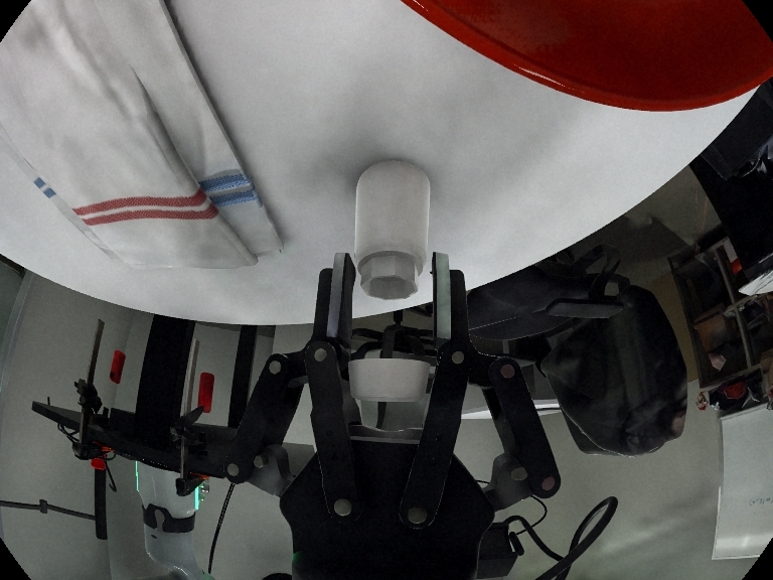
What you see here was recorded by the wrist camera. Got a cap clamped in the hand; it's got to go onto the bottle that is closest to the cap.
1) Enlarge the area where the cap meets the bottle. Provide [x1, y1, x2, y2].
[250, 200, 540, 490]
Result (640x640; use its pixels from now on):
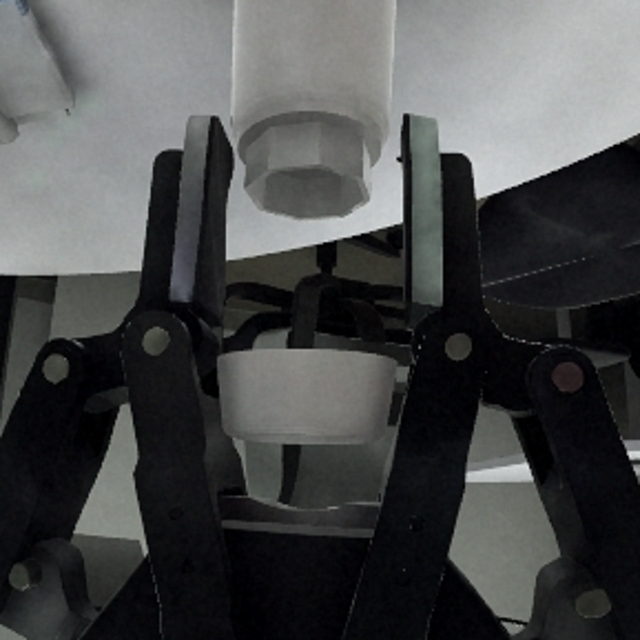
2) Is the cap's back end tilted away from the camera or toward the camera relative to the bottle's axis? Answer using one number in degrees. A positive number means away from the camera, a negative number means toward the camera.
5
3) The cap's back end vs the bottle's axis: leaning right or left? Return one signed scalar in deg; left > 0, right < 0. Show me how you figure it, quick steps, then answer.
Leading end at [306, 363]
10 mm back along its center line: [305, 418]
If it were straight, that would be at [305, 418]
The difference has a component of 0.0 px left
At about 5.63 px/mm, that's 0.0 / 5.63 = 0.0 mm
Its back end leans asin(0.0 / 10) = 0° that way
Answer: 0
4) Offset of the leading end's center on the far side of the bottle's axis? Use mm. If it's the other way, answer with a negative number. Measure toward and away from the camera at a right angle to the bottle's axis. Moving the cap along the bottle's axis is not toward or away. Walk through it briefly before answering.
Leading end at [306, 363], bottle at [308, 194]
Gap along the axis ≈ 40.2 mm
Pushed straight on, it lands at [311, 167]
Its miss has a component of 27.8 px toward the camera
Scale that way ≈ 2.19 px/mm
Offset = 27.8 / 2.19 = 12.7 mm
Answer: -12.7
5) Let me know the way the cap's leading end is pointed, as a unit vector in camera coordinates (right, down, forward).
[0.03, -0.93, 0.37]
